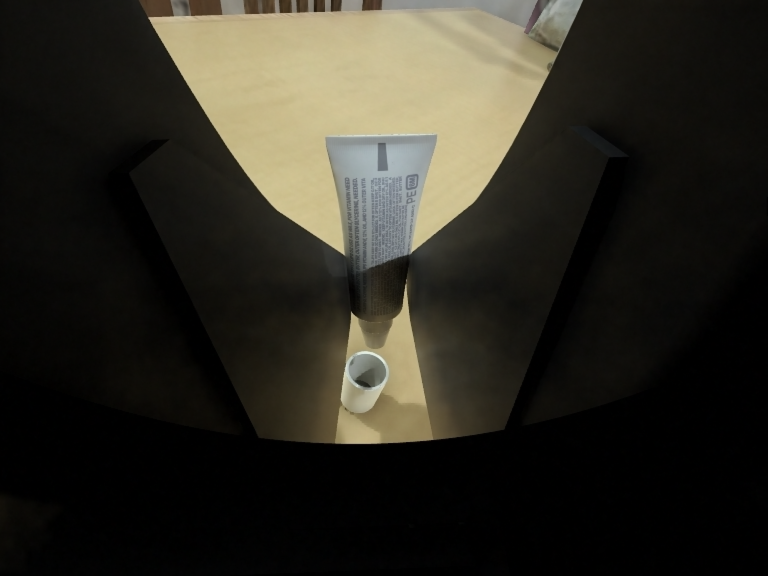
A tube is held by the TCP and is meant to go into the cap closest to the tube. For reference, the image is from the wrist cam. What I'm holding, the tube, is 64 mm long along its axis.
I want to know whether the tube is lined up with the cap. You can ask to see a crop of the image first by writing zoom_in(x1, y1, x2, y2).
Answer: zoom_in(300, 250, 460, 410)
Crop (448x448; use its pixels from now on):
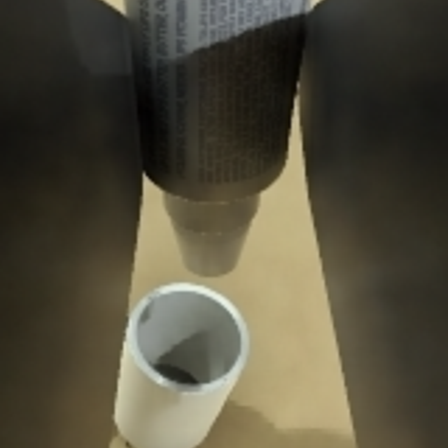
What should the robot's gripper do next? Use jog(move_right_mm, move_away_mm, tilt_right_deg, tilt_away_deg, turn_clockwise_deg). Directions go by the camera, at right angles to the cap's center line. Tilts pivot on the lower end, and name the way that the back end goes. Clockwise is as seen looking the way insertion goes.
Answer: jog(0.9, -2.4, 13, -6, 0)
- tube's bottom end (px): (209, 258)
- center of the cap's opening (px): (189, 336)
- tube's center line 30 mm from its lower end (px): (217, 41)
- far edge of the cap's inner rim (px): (204, 294)
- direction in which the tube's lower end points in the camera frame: [-0.04, 0.79, 0.61]
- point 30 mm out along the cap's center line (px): (248, 182)
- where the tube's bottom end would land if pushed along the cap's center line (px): (187, 317)
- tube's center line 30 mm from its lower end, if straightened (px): (277, 77)
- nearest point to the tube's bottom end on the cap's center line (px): (211, 277)
